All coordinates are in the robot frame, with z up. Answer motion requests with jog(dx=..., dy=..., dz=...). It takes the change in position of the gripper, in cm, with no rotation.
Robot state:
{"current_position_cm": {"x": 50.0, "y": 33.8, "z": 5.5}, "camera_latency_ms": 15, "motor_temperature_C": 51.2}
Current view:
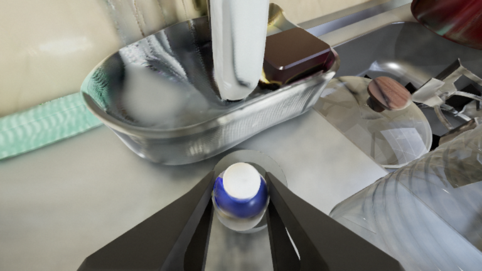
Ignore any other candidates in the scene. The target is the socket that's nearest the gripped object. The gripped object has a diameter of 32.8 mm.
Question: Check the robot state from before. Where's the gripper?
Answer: {"x": 50.0, "y": 33.8, "z": 5.5}
